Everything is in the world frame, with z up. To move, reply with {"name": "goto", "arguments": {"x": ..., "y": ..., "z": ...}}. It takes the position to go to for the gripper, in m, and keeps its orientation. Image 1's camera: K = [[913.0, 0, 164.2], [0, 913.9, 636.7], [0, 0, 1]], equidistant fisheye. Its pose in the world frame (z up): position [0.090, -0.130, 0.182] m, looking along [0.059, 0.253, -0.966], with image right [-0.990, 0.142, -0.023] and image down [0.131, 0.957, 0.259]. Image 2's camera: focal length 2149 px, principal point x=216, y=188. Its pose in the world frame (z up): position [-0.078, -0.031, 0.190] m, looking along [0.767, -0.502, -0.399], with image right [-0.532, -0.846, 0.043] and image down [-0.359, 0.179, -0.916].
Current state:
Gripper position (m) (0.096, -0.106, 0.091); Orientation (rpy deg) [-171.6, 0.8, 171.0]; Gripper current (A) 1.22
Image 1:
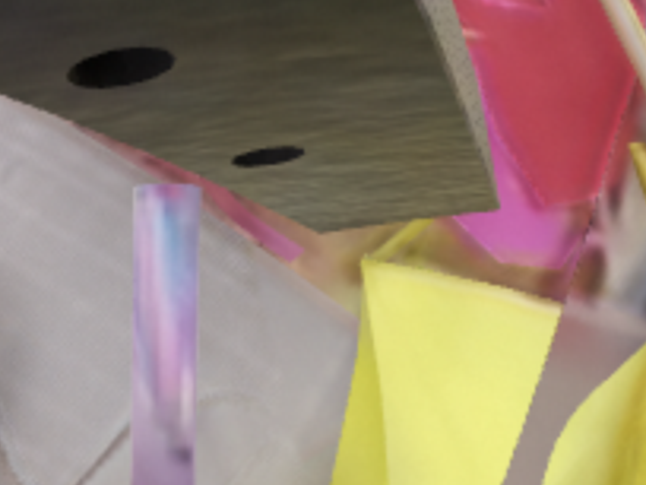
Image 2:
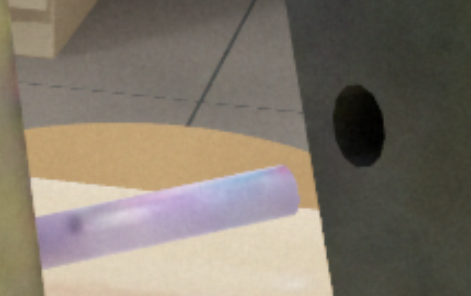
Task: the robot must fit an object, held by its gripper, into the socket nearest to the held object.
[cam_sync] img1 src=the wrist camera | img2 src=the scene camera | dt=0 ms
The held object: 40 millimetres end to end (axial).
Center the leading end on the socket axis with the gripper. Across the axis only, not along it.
{"name": "goto", "arguments": {"x": 0.098, "y": -0.106, "z": 0.095}}
